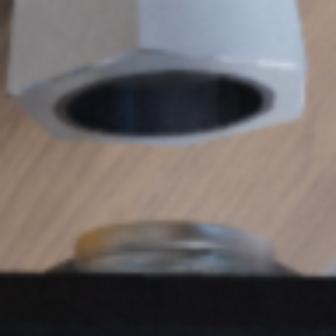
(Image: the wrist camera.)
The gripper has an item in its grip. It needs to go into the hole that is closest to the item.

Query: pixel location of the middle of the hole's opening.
x=165, y=108

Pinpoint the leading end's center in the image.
x=175, y=245

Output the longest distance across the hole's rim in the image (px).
199

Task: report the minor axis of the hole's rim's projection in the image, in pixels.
60

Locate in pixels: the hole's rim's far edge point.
x=167, y=135

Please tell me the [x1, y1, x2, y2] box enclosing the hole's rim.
[66, 74, 263, 135]

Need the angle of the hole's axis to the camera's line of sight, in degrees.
73.5

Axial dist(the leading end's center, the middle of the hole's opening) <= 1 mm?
no

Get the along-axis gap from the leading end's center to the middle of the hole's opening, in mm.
28

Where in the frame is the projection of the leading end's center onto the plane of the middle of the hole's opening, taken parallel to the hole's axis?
x=168, y=105

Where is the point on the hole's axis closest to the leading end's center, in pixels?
x=172, y=247

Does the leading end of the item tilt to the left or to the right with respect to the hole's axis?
right

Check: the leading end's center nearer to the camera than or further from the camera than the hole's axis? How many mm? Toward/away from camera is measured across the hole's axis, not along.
Hard to tell from this view: probably between 11 mm nearer and 1 mm further. A closer look or another angle would help.

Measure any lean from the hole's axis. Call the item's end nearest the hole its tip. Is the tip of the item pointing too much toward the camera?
No

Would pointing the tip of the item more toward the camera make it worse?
No
